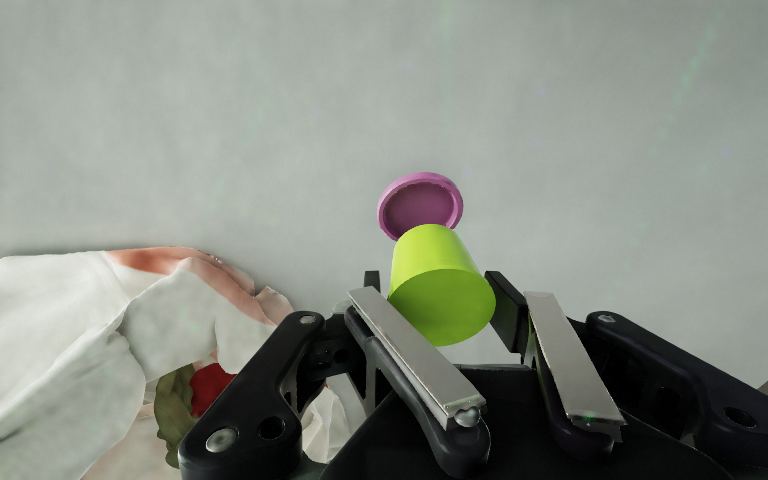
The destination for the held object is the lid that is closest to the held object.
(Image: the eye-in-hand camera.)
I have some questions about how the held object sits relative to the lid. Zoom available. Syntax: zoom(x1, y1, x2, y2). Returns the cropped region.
zoom(340, 130, 540, 330)
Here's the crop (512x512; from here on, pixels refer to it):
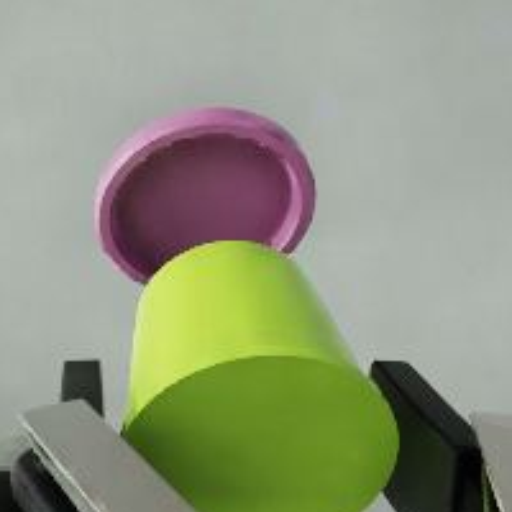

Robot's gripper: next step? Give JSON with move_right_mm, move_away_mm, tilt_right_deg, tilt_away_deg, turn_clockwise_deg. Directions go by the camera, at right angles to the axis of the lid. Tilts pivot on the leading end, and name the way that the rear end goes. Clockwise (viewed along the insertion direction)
{"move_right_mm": -0.3, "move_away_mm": -9.4, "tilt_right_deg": -3, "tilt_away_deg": 7, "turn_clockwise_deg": 0}

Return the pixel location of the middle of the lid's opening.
x=204, y=214

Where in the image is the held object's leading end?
x=224, y=310

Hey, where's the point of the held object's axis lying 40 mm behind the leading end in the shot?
x=260, y=435

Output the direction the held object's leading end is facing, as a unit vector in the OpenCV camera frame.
[-0.04, -0.51, 0.86]

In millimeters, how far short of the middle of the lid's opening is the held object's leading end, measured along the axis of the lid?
24 mm

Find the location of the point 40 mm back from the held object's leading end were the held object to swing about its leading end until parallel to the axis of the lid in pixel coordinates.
x=253, y=455

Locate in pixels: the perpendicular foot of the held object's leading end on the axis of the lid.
x=216, y=277

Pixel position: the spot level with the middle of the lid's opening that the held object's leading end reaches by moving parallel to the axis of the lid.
x=212, y=246
